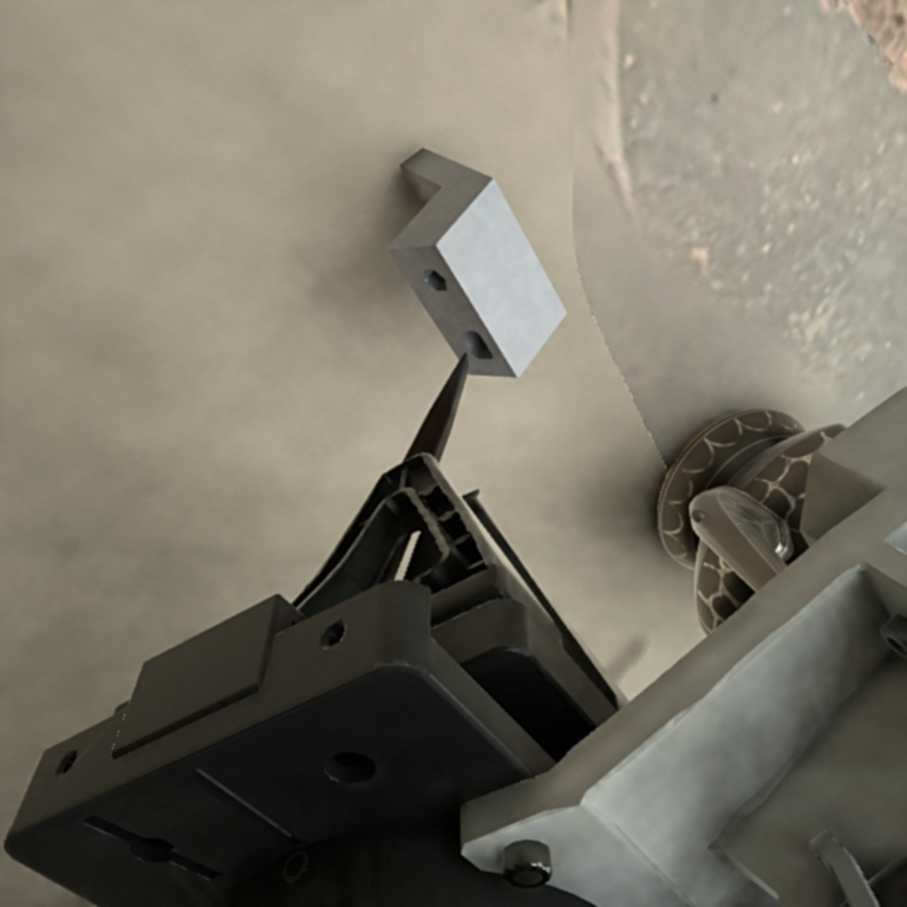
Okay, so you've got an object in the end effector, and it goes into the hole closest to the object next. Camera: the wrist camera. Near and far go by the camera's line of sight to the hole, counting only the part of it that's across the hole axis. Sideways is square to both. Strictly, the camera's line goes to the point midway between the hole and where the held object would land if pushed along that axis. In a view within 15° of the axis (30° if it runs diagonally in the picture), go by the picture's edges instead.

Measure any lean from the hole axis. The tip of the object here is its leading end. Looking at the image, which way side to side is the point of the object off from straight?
Left
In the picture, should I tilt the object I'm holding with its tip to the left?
No
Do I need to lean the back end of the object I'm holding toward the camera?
No.
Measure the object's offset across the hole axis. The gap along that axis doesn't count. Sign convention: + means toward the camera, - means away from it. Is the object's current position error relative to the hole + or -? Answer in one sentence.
The error is -.
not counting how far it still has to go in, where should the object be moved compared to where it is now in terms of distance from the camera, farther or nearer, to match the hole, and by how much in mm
nearer, 2.8 mm
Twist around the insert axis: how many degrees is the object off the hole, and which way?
24°, clockwise
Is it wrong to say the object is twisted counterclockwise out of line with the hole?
Yes
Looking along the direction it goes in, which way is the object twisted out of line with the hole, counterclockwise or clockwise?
It's twisted 24° clockwise out of line.
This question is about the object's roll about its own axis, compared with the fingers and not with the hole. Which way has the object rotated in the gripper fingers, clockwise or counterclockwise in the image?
Clockwise
